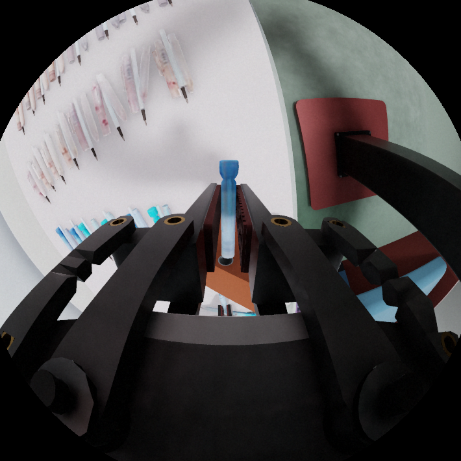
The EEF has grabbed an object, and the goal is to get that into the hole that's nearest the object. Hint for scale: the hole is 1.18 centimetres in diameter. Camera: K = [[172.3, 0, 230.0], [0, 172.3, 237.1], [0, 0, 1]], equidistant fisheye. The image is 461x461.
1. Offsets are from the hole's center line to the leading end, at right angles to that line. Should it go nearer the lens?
No
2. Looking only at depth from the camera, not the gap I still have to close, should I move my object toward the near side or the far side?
Toward the far side.
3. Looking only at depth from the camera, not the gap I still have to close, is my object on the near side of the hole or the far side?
It's on the near side.
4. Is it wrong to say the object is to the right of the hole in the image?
No
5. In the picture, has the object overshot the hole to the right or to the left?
It has overshot to the right.
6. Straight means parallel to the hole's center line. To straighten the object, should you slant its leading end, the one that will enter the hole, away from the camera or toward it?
away
